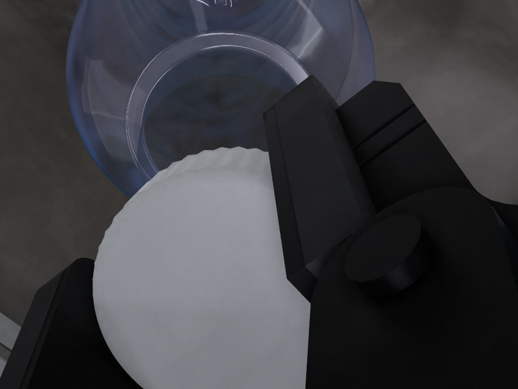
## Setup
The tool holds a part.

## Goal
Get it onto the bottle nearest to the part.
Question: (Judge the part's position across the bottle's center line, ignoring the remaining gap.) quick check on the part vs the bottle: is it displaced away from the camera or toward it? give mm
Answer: away from the camera, 6.0 mm
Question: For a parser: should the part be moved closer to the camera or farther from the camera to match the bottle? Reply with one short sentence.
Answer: It should be moved closer to the camera.
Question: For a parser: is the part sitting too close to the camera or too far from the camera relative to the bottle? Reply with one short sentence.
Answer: It is too far from the camera.
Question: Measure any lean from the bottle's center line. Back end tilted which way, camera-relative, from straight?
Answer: Toward the camera.
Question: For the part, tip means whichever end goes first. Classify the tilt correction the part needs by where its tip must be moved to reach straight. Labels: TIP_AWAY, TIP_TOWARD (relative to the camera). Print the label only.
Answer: TIP_TOWARD
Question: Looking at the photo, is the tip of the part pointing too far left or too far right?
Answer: It's pointing too far right.
